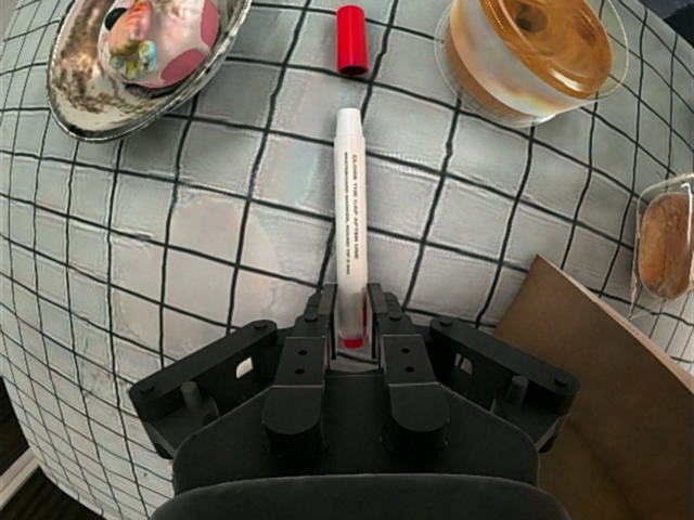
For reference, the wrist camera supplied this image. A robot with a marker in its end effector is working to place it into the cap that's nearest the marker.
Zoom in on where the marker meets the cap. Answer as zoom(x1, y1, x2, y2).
zoom(260, 20, 450, 210)
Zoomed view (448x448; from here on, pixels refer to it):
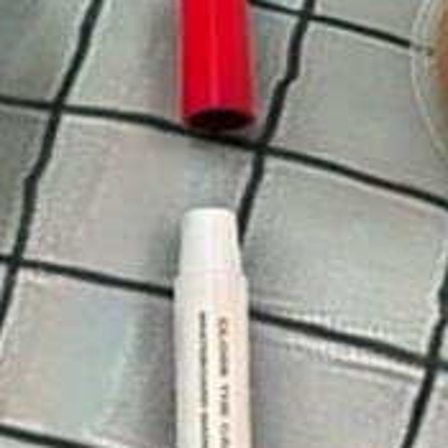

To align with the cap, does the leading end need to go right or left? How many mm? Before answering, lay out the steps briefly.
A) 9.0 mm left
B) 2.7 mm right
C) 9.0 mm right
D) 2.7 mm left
Leading end at (209, 215), cap at (218, 120)
Gap along the axis ≈ 21.9 mm
Pushed straight in, it lands at (205, 121)
Its miss has a component of 12.9 px left
Scale that way ≈ 4.74 px/mm
Offset = 12.9 / 4.74 = 2.7 mm
Final answer: B

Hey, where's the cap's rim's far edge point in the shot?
(218, 131)

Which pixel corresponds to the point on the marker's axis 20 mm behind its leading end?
(211, 306)

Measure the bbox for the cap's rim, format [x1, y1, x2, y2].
[186, 109, 250, 131]

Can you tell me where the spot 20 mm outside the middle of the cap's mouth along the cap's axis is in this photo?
(221, 206)

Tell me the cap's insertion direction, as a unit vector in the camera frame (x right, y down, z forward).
[-0.03, -0.98, -0.21]

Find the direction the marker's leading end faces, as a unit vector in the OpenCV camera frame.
[-0.02, -0.99, -0.17]

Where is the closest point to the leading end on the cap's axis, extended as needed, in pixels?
(222, 214)
